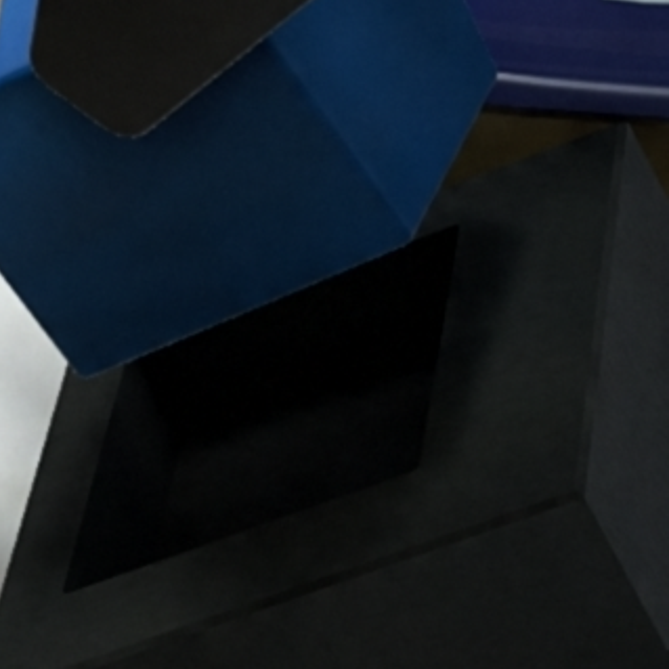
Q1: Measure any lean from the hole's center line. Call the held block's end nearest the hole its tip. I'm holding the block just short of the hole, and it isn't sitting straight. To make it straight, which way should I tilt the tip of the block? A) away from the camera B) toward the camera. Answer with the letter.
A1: A
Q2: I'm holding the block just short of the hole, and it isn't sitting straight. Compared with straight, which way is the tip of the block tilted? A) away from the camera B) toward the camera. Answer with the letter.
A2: B
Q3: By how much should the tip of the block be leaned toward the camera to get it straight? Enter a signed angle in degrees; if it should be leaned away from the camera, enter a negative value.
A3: -8°
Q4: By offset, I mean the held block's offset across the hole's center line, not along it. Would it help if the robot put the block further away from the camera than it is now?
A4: Yes
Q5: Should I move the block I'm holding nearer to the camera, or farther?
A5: I should move it farther.
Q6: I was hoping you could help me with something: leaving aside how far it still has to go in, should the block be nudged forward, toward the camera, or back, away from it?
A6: back
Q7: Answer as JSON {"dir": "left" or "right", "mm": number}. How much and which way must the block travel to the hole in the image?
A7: {"dir": "left", "mm": 9.8}
